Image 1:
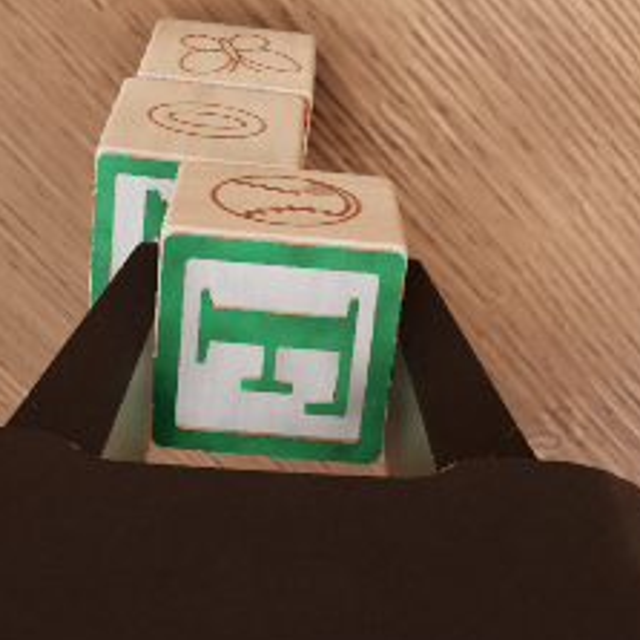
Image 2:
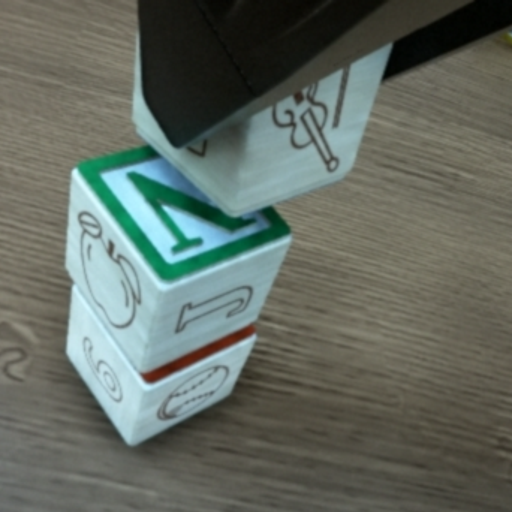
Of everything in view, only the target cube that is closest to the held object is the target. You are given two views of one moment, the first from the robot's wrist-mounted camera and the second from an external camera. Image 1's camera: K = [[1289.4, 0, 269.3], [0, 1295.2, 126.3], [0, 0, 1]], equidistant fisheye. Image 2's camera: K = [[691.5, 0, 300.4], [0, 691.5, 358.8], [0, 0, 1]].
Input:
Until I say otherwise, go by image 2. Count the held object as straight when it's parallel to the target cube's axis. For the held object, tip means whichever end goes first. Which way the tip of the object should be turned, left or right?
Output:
It should be turned to the left.
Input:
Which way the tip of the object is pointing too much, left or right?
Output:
It points too much to the right.
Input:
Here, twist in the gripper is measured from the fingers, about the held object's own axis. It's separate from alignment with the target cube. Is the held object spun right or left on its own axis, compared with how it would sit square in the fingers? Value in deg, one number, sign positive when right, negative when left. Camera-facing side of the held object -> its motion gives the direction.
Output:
-1
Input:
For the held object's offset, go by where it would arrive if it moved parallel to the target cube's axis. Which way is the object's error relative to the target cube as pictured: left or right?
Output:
Right
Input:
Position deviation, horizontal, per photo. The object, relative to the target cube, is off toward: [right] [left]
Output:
Right
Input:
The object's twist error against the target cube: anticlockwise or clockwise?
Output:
The twist error is anticlockwise.
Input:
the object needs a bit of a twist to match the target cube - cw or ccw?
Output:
cw
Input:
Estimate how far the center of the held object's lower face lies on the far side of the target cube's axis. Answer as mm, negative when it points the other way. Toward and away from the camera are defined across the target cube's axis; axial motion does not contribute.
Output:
+11.2
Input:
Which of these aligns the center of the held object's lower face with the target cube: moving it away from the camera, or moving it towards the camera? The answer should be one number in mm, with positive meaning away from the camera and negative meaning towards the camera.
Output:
-11.2
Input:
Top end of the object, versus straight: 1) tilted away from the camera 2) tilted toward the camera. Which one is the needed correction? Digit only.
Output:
2
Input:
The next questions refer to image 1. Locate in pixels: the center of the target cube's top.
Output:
(188, 252)
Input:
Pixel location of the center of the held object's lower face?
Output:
(278, 264)
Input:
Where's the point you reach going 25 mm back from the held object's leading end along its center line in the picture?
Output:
(275, 338)
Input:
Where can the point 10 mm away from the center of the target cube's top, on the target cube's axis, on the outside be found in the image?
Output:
(181, 288)
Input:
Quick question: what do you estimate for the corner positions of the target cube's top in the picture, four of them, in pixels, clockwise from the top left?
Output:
(96, 152), (298, 176), (276, 346), (88, 322)
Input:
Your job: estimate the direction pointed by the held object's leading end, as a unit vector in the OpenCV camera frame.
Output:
[0.02, -0.27, 0.96]
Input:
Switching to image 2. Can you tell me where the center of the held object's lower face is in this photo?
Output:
(242, 153)
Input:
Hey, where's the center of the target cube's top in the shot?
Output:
(187, 198)
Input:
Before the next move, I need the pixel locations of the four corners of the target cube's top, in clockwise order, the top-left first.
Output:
(72, 163), (207, 129), (295, 232), (163, 283)
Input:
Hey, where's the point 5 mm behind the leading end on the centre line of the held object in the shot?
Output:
(247, 130)
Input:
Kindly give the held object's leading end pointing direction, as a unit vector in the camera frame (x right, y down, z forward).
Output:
[-0.23, 0.65, 0.73]
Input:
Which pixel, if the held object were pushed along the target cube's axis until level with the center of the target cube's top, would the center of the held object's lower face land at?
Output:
(236, 172)
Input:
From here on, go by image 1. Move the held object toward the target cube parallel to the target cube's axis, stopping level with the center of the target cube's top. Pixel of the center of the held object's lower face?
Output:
(279, 248)
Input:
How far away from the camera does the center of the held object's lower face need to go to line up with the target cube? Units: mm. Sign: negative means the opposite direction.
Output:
+3.0
